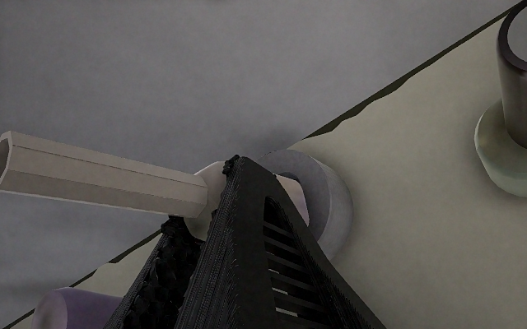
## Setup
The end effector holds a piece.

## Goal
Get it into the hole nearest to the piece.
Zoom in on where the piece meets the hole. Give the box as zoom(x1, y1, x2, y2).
zoom(90, 19, 400, 329)
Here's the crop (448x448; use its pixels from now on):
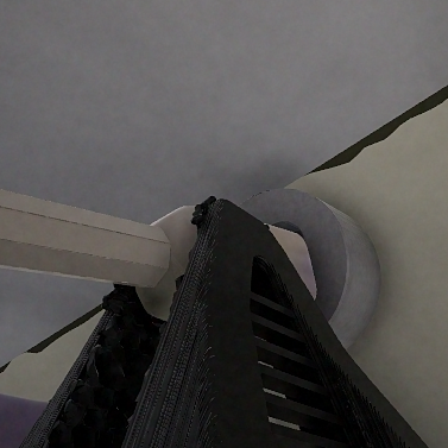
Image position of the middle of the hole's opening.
(269, 269)
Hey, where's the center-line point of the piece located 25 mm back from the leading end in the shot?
(212, 268)
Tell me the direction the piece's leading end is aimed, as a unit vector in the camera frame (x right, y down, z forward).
[0.65, 0.21, 0.73]
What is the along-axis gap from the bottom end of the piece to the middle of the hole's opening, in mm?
2.5
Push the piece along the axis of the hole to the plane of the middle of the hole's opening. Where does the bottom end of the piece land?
(287, 283)
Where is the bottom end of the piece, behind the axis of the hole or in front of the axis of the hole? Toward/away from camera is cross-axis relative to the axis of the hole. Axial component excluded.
In front
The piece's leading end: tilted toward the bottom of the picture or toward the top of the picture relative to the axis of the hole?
Up
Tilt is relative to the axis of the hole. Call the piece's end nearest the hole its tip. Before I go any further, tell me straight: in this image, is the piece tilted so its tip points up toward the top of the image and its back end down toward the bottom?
Yes
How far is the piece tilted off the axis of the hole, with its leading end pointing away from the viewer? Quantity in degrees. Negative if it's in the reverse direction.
-5
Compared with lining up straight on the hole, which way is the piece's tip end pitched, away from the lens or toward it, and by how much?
Toward the lens, 5°
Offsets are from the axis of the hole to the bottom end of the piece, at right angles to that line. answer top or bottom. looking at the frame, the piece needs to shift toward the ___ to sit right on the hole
top
